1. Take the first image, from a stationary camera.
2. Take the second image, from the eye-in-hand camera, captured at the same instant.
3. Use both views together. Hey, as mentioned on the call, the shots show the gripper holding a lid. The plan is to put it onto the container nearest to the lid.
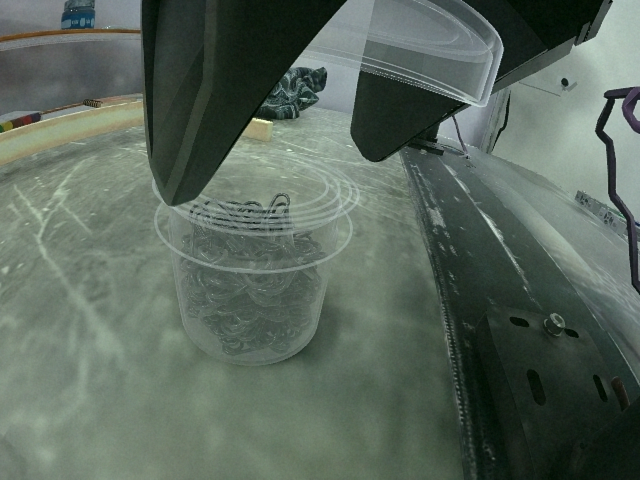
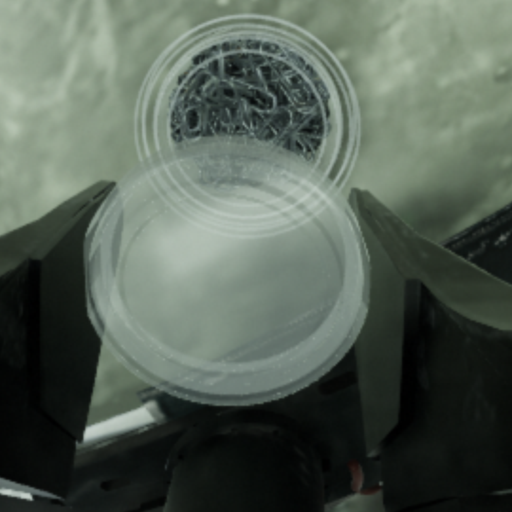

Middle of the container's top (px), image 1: [257, 174]
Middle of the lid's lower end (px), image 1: [338, 62]
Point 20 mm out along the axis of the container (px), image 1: [264, 104]
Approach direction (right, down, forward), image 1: [-0.17, 0.85, 0.51]
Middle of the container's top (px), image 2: [246, 130]
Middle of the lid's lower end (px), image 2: [227, 266]
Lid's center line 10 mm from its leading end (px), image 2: [223, 289]
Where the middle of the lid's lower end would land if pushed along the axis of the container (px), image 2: [235, 218]
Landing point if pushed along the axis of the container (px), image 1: [312, 208]
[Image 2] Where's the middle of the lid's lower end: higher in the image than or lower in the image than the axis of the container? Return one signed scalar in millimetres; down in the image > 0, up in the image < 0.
+23.8
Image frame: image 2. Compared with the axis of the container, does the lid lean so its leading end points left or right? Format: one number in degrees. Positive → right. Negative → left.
0
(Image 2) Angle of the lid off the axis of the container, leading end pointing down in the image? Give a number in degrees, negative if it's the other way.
-4
